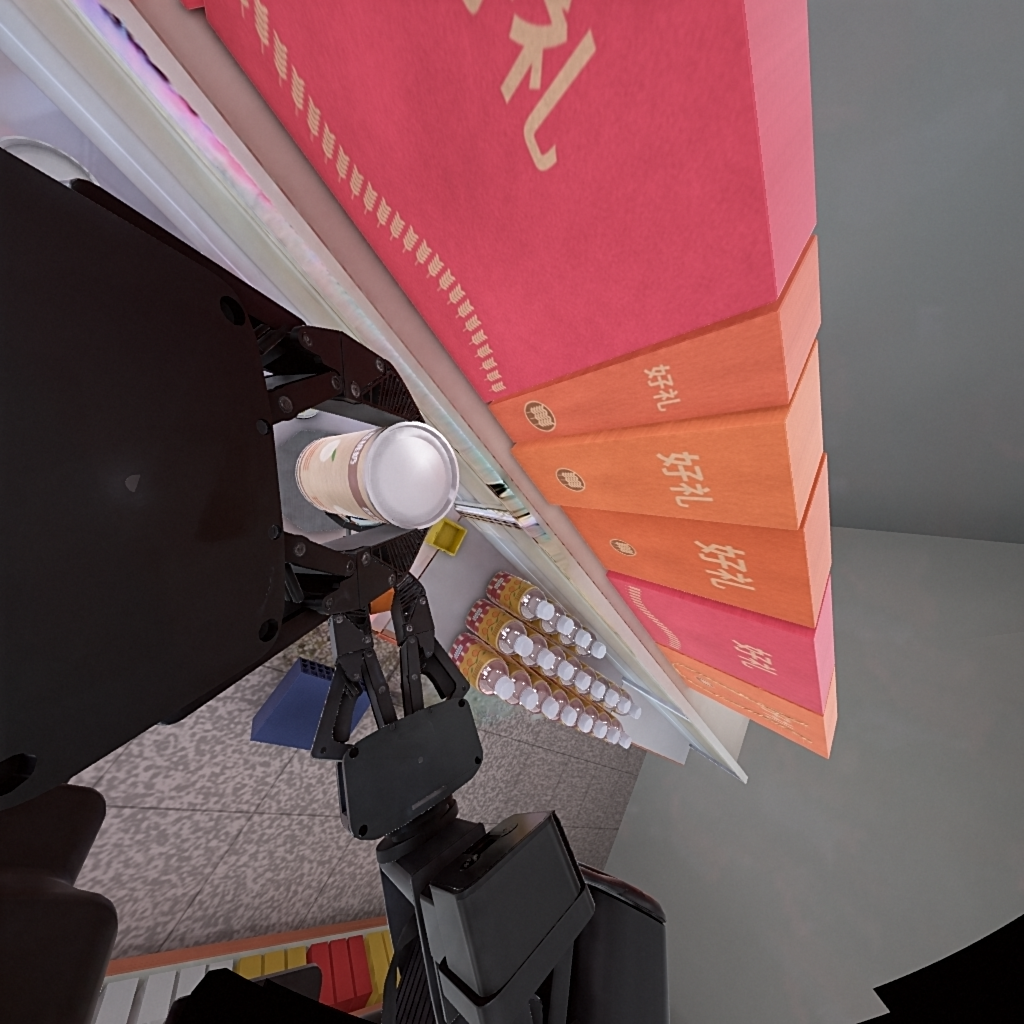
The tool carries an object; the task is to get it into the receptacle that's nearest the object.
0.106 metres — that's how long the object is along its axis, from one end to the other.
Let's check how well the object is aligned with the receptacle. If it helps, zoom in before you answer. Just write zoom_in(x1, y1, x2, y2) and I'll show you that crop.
zoom_in(240, 370, 500, 630)
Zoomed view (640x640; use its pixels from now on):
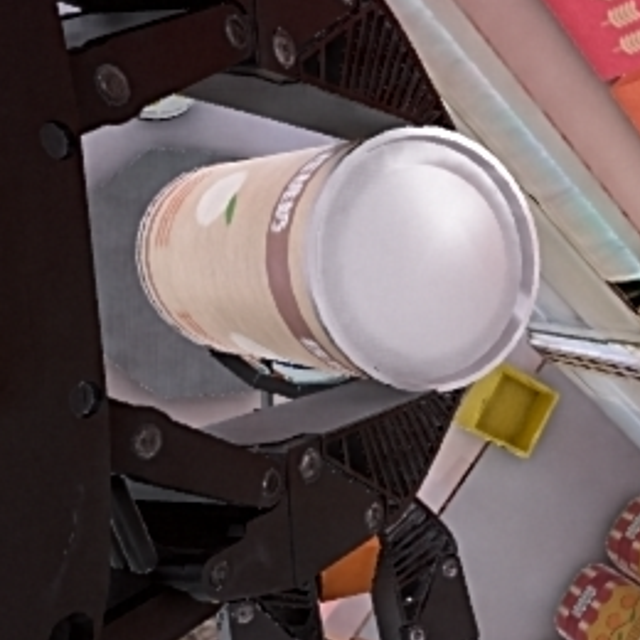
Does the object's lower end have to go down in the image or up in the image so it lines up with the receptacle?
down
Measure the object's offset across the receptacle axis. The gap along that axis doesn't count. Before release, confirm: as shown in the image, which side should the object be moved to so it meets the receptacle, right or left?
Right
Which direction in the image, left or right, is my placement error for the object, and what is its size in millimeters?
Left, 22 mm
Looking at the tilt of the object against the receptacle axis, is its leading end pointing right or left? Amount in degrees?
13.6° left
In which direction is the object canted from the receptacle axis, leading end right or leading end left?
left
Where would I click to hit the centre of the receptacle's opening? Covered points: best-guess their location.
[318, 290]
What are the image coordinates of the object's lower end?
[247, 259]
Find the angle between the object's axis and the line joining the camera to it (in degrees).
21.7
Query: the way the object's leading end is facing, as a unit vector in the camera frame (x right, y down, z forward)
[-0.78, -0.08, 0.62]
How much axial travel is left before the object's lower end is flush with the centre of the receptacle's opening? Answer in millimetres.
Hard to tell from nearly end-on: about 0 to 23 mm. A look from the side would settle it.
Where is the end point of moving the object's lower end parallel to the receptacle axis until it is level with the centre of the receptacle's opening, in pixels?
[243, 259]
